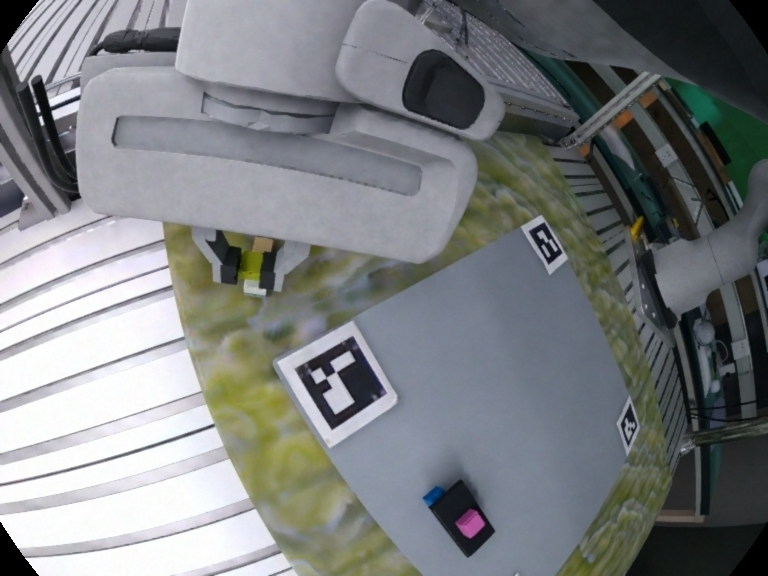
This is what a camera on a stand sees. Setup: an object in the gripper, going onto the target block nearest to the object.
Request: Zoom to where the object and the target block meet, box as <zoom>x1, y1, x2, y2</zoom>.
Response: <zoom>210, 220, 310, 320</zoom>
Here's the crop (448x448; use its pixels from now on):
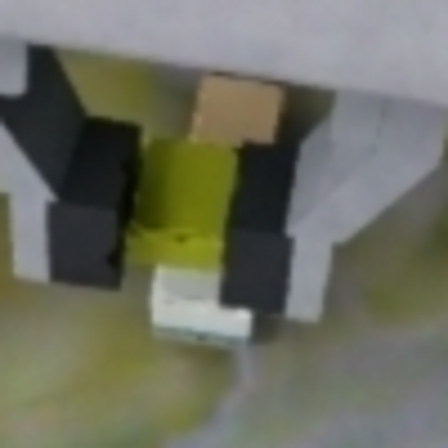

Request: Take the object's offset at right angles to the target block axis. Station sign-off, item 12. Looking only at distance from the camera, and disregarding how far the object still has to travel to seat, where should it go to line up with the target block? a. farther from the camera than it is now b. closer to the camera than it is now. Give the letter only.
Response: a

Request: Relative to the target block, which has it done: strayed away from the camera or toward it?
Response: toward

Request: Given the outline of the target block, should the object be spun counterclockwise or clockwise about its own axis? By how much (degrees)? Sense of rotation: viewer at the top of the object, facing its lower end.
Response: Clockwise, 2°

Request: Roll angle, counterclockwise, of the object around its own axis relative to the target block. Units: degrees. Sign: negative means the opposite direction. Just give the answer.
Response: 2
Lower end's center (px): (187, 219)
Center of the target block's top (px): (212, 234)
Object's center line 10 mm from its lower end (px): (186, 190)
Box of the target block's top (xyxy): [157, 164, 265, 306]
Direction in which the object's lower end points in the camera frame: [-0.37, 0.35, 0.86]
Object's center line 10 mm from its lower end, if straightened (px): (186, 191)
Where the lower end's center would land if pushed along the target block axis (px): (187, 247)
